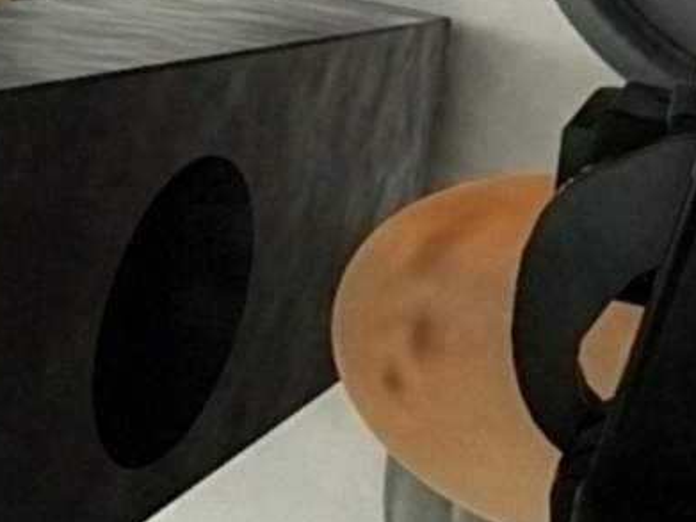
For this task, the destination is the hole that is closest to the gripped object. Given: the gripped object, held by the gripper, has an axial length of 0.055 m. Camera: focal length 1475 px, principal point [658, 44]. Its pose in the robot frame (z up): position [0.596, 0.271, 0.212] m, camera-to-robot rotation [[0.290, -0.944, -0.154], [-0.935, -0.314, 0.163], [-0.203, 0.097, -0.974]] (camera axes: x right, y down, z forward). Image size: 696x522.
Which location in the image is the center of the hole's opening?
[180, 310]
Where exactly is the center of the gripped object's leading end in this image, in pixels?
[340, 293]
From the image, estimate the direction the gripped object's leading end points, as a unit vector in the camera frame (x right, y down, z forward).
[-0.97, -0.24, 0.08]
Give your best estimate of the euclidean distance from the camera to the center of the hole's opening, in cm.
16.6 cm
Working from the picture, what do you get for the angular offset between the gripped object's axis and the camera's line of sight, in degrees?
76
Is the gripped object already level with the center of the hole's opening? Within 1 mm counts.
No
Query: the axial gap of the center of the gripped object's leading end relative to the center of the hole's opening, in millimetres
16.5
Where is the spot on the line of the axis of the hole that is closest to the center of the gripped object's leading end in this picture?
[325, 347]
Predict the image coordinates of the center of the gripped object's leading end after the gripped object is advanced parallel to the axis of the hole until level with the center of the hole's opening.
[196, 257]
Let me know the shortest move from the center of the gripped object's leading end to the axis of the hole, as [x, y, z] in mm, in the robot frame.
[-5.3, -0.6, 1.9]
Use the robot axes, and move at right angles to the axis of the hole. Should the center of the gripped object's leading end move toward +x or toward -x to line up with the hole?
-x
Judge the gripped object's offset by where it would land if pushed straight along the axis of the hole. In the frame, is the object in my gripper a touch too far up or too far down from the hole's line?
up
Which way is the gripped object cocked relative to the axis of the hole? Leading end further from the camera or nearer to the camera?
Nearer
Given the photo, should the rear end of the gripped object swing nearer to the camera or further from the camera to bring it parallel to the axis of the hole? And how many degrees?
6° nearer
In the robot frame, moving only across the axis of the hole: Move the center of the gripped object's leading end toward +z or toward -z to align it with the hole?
+z
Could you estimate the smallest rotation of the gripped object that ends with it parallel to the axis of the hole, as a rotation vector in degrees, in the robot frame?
[-6, -1, 3]
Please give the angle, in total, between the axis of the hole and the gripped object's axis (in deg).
6
